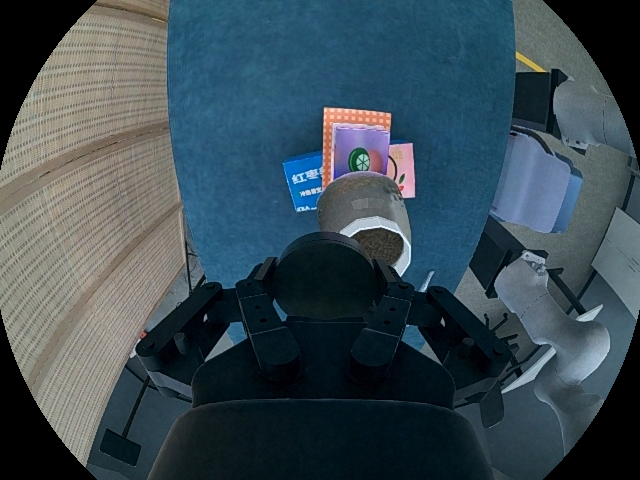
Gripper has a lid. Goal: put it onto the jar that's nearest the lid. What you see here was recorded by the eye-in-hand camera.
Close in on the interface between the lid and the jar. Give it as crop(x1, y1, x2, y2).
crop(180, 110, 490, 420)
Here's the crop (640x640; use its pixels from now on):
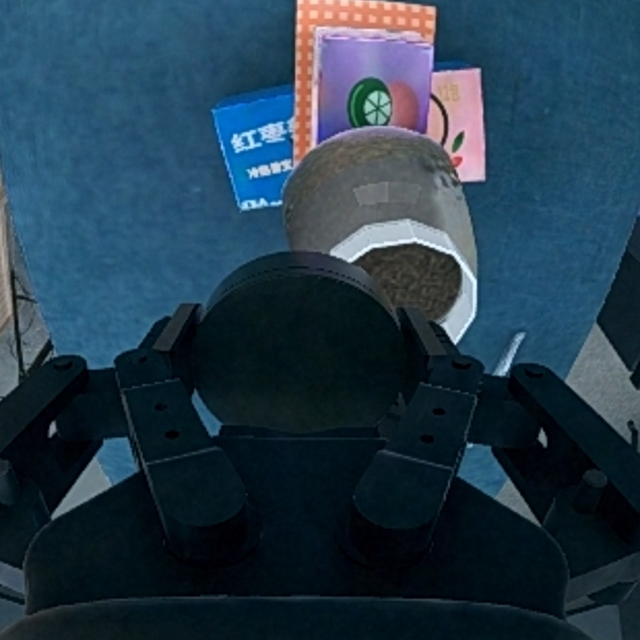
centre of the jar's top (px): [399, 311]
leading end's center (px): [299, 343]
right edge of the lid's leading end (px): [398, 329]
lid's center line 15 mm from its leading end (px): [298, 370]
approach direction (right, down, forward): [0.03, -0.53, 0.85]
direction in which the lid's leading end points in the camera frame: [0.03, -0.40, 0.92]
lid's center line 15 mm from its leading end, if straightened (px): [298, 376]
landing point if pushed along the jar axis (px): [299, 315]
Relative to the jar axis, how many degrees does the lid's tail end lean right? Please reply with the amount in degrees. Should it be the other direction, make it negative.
2
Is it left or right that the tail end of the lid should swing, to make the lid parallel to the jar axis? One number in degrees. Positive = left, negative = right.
2
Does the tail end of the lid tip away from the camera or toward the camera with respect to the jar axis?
toward
